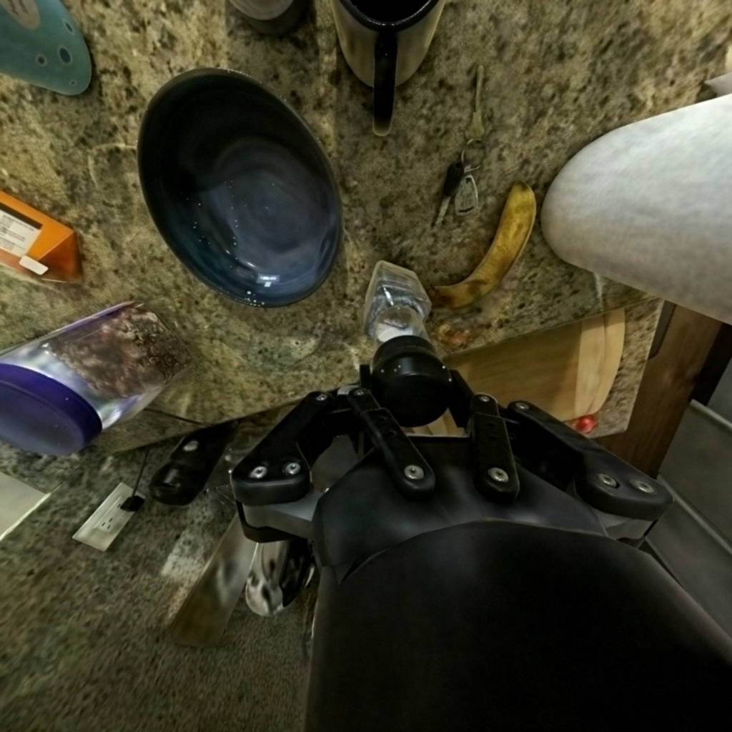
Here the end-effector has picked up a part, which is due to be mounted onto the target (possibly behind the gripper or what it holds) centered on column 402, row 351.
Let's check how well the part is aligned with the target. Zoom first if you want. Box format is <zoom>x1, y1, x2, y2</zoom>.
<zoom>350, 310, 470, 430</zoom>
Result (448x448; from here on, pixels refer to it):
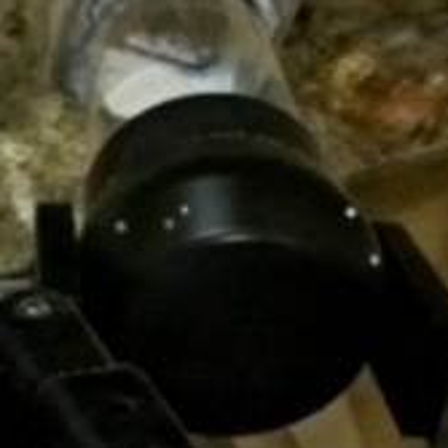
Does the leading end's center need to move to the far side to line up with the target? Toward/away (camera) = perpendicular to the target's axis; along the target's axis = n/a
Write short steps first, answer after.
Leading end at (205, 199), target at (194, 154)
Gap along the axis ≈ 12.5 mm
Pushed straight on, it lands at (199, 166)
Its miss has a component of 12.2 px to the far side
Scale that way ≈ 4.1 px/mm
Offset = 12.2 / 4.1 = 3.0 mm
Answer: no
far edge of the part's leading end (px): (221, 290)
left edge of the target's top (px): (92, 173)
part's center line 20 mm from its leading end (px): (217, 263)
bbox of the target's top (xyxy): [91, 61, 298, 237]
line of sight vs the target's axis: 32°
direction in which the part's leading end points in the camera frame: [0.02, -0.58, 0.82]
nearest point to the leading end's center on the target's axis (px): (200, 187)
